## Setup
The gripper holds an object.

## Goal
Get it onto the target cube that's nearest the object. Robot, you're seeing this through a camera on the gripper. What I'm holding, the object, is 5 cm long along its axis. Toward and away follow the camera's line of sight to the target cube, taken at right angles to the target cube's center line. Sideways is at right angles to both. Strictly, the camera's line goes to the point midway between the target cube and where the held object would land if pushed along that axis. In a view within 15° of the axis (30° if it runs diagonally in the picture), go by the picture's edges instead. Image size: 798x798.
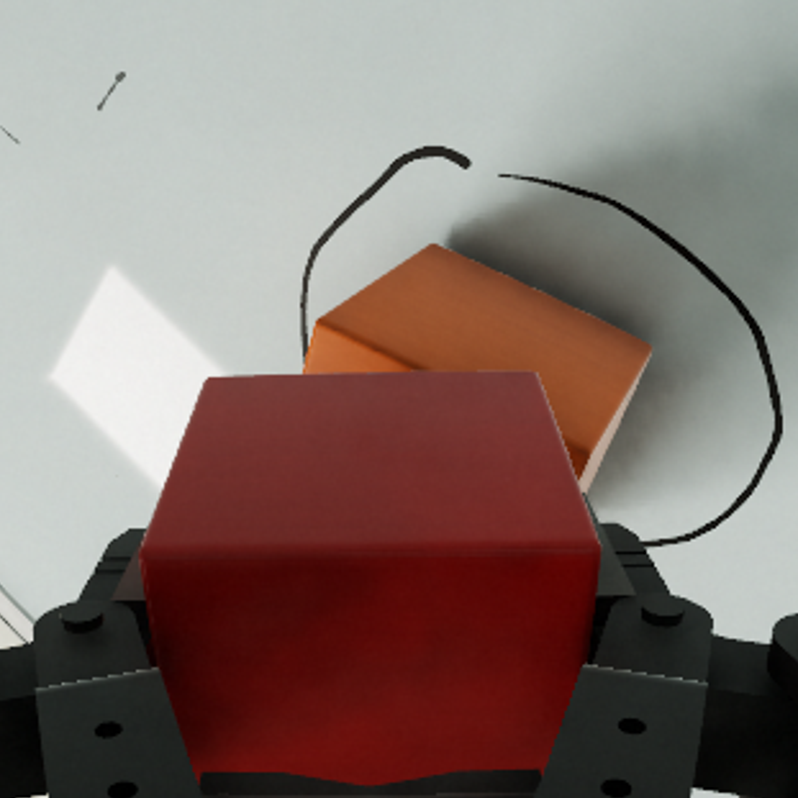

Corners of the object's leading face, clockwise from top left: (203,373), (538,368), (520,638), (232,641)

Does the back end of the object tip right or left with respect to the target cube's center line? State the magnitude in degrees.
20° right

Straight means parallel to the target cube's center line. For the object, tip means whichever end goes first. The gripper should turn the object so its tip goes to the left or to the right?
So the tip goes to the right.
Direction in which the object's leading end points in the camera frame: [0.03, -0.51, 0.86]

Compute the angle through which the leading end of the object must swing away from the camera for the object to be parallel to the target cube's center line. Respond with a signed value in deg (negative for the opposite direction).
-16

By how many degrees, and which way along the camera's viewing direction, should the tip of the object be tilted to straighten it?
16° toward the camera

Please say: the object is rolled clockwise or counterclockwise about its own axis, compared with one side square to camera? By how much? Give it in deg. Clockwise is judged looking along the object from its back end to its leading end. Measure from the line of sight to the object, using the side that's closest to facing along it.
1° counterclockwise
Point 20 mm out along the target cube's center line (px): (353,561)
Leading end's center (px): (373,515)
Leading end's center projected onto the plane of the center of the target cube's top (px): (406,479)

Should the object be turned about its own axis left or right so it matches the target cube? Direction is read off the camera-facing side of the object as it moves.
Right

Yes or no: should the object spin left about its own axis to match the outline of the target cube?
No
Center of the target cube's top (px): (405,502)

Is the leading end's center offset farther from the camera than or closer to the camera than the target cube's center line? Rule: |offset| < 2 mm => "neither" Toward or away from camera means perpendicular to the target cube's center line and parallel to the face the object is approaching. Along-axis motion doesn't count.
Closer

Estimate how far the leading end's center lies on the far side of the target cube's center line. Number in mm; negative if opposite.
-3.8
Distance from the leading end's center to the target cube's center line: 4.5 mm
